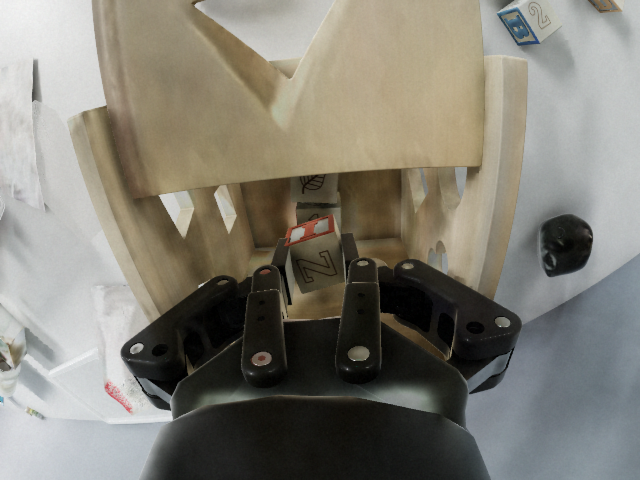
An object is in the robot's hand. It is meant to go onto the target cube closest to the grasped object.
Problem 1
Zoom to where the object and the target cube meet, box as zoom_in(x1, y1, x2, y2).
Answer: zoom_in(240, 170, 360, 290)
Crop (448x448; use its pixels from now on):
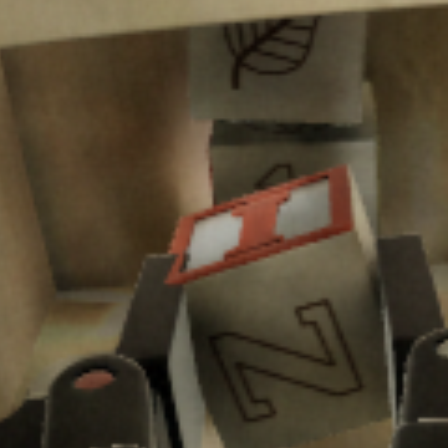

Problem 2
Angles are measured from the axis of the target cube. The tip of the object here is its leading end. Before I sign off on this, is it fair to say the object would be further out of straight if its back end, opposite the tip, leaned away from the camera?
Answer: No

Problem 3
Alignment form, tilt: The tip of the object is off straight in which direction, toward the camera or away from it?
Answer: The tip is off straight by 8° away from the camera.

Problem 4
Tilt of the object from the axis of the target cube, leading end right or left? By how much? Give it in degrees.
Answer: 1° left

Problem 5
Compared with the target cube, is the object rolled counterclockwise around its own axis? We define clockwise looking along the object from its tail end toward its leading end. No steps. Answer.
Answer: yes

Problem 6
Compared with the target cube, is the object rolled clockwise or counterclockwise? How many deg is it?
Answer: 16° counterclockwise

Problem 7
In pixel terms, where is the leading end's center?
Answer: [292, 272]

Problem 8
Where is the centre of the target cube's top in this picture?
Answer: [297, 218]

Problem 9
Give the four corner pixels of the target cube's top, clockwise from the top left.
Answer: [205, 146], [379, 139], [383, 286], [220, 291]

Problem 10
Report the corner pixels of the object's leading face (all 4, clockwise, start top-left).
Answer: [177, 216], [348, 161], [403, 325], [241, 374]

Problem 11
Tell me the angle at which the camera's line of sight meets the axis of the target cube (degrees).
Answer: 28

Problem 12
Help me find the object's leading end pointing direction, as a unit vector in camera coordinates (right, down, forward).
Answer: [0.01, -0.38, 0.92]

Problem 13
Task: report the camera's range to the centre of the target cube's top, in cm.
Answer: 20.4 cm

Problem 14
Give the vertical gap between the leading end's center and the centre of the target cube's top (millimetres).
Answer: 18.6

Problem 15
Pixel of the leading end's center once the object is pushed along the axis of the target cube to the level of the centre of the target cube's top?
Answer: [296, 219]
